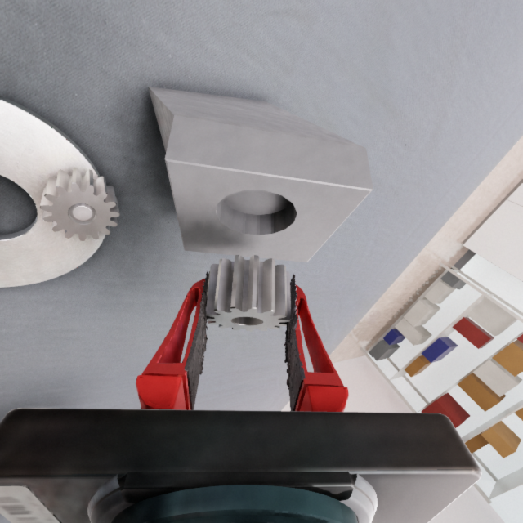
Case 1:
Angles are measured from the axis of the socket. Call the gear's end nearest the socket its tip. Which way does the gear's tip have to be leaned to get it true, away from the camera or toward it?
Toward

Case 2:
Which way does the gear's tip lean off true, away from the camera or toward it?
Away

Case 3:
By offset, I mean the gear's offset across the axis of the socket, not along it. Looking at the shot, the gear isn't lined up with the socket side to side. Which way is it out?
Left

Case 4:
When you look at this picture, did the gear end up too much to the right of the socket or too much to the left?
left

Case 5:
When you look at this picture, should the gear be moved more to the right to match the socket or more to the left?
right

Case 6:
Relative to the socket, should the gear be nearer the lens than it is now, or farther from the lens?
Nearer

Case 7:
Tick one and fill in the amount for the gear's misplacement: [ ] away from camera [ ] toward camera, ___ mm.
Away from camera, 2.5 mm
